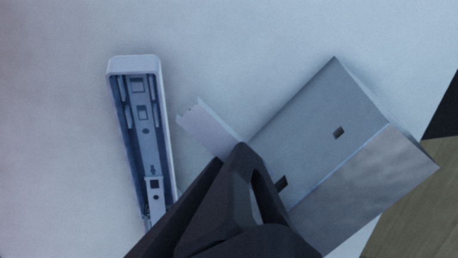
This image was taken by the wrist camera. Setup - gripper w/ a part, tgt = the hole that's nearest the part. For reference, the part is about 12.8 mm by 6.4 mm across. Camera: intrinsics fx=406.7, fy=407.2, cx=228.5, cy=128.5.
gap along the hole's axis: 10 mm
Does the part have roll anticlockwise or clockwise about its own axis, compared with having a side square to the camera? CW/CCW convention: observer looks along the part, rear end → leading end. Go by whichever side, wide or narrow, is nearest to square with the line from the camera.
clockwise
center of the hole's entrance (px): [276, 188]
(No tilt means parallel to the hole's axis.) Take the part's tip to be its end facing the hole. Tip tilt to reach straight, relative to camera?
3° toward the camera.
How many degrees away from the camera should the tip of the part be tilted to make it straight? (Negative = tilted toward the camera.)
-3°
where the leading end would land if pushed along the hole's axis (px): [276, 188]
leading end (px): [262, 178]
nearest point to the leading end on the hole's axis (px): [262, 179]
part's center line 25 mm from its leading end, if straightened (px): [221, 152]
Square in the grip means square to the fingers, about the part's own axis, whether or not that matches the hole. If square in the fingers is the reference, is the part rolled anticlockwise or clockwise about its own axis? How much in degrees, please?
12° anticlockwise
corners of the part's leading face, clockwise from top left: [250, 182], [271, 167], [273, 175], [252, 190]
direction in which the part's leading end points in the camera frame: [0.65, 0.63, 0.42]
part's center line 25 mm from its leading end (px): [227, 146]
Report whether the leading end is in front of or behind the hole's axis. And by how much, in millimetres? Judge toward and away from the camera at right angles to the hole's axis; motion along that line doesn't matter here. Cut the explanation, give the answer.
0 mm
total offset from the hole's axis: 0 mm
